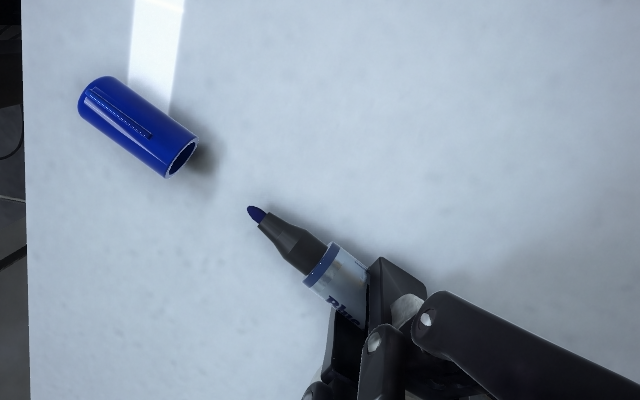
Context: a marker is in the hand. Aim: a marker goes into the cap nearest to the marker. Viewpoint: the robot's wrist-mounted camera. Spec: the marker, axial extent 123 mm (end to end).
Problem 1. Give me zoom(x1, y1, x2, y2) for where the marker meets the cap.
zoom(130, 80, 350, 300)
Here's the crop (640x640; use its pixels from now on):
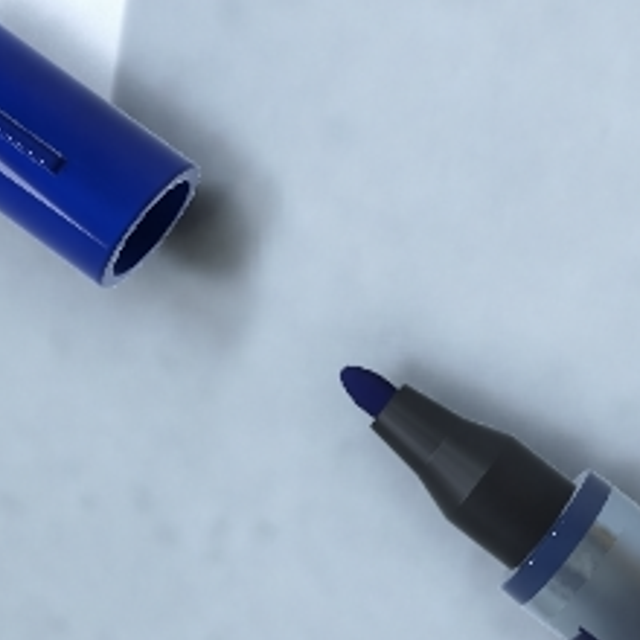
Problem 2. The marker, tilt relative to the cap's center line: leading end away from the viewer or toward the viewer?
away
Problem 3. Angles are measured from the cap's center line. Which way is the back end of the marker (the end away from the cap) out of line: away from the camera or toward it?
Toward it
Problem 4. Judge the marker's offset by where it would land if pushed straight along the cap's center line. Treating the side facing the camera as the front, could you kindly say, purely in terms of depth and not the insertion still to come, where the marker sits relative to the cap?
Behind it
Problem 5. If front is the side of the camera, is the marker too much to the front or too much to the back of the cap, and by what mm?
Too much to the back, 4 mm.
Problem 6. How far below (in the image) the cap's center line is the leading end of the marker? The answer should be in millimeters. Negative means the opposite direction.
0
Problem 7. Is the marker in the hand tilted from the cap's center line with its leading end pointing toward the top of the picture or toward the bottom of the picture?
up
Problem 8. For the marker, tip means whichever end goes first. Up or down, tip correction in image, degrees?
Down 2°
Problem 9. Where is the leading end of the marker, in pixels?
(341, 368)
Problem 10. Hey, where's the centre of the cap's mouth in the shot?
(152, 228)
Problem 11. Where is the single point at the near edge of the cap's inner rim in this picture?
(140, 219)
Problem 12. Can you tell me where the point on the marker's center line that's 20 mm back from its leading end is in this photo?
(472, 471)
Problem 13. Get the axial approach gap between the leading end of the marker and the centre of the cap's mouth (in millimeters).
27
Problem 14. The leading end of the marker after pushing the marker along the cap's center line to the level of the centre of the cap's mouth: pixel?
(156, 233)
